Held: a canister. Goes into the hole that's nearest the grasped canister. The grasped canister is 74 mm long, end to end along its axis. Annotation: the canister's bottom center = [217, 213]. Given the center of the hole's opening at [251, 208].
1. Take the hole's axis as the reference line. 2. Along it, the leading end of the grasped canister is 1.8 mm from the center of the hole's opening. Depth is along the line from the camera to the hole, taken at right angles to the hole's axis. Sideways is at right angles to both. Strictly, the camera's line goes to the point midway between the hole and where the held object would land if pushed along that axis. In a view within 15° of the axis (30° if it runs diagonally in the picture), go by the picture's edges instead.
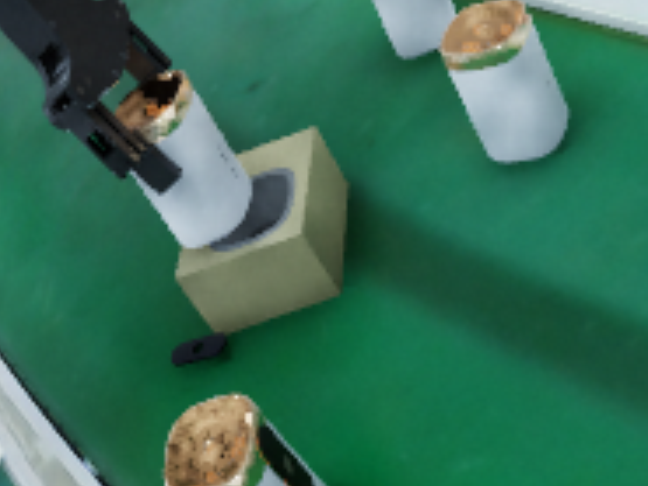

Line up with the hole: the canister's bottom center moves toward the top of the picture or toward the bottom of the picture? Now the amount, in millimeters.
18.2 mm up
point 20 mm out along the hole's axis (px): [233, 179]
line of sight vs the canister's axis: 63°
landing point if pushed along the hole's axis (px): [219, 216]
